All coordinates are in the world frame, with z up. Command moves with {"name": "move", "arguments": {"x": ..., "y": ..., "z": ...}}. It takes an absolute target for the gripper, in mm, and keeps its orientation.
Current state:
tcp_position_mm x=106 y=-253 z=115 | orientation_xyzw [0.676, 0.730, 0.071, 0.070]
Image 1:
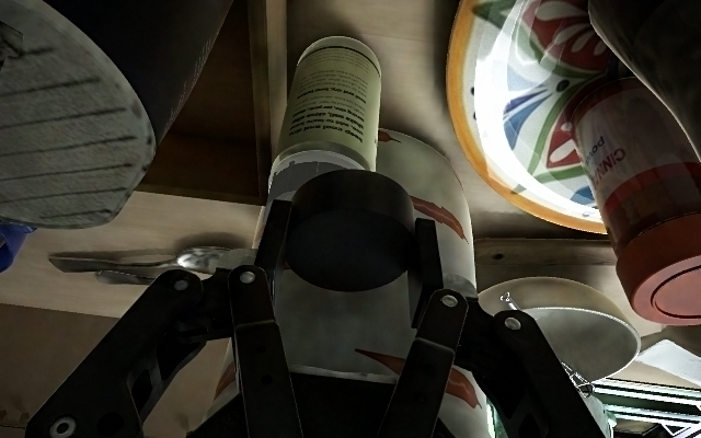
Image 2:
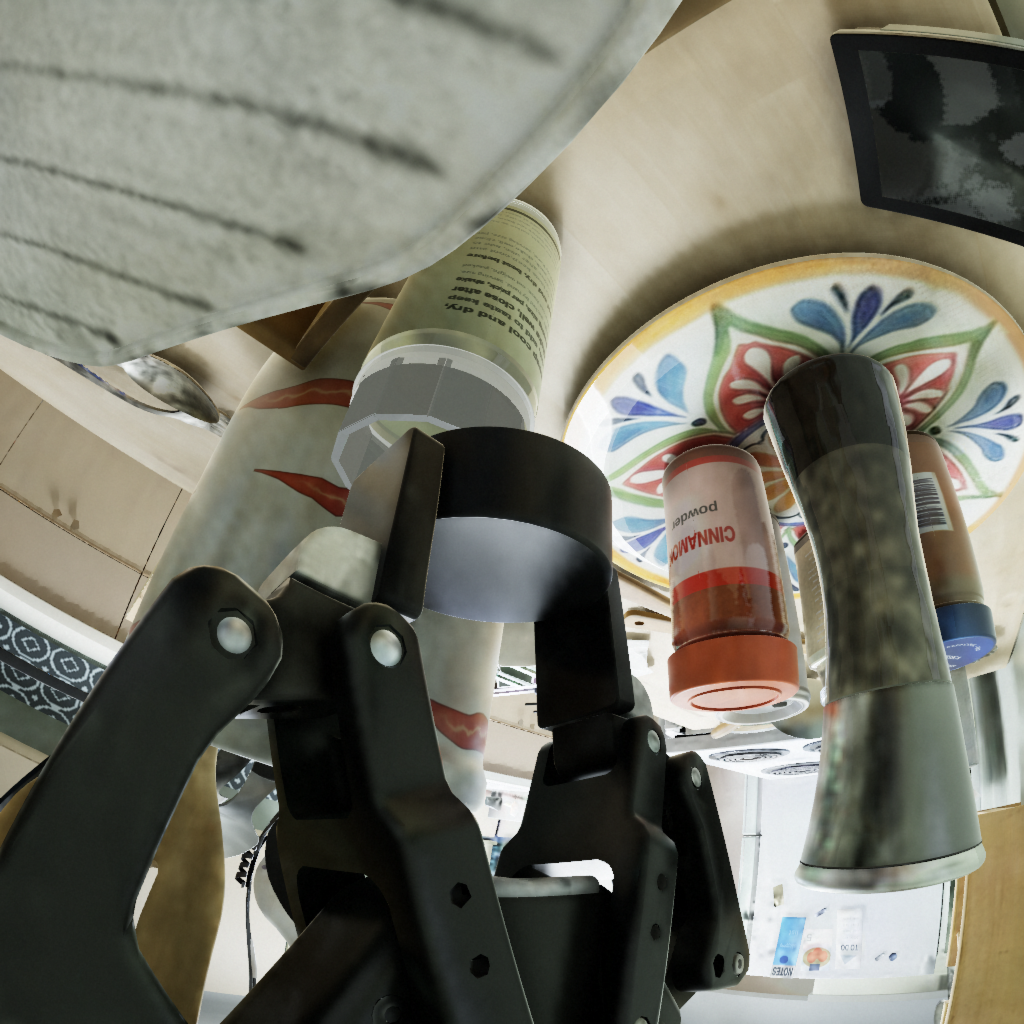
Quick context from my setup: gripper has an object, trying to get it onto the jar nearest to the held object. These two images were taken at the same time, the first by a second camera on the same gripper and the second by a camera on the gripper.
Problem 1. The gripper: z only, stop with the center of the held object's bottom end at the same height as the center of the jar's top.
{"name": "move", "arguments": {"x": 106, "y": -253, "z": 113}}
